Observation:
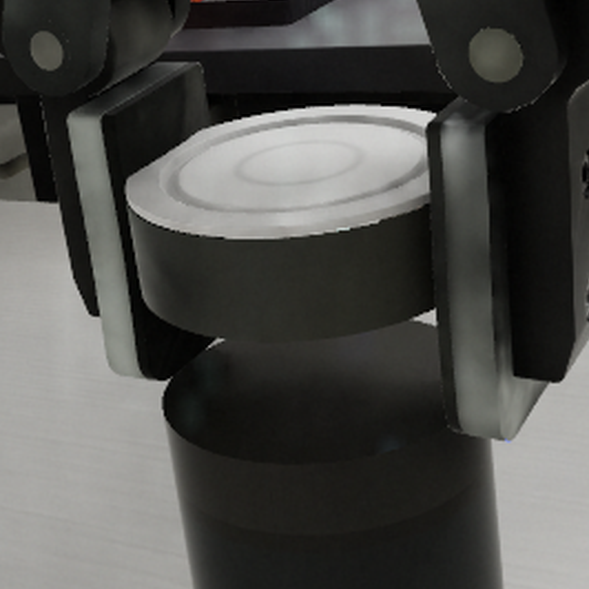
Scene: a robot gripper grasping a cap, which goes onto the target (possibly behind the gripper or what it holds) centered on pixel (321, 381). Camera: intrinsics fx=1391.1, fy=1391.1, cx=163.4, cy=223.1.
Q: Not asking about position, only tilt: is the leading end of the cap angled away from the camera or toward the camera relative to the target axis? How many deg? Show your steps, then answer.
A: If it were straight, the cap would be seen about 68° from end-on
It's seen about 67° from end-on
Its tail end leans 68 - 67 = 1° toward the camera, so its leading end points away from the camera
Answer: away, 1°
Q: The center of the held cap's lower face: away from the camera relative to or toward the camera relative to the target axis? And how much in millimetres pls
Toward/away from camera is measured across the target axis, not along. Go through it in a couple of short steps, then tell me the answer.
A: Leading end at (311, 263), target at (321, 381)
Gap along the axis ≈ 17.7 mm
Pushed straight on, it lands at (328, 397)
Its miss has a component of 17.0 px toward the camera
Scale that way ≈ 3.7 px/mm
Offset = 17.0 / 3.7 = 4.6 mm
Answer: toward, 4.6 mm
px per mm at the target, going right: 8.0
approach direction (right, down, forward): [0.15, 0.93, 0.33]
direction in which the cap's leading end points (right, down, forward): [0.15, 0.92, 0.35]
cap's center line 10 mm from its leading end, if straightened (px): (301, 183)
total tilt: 1°
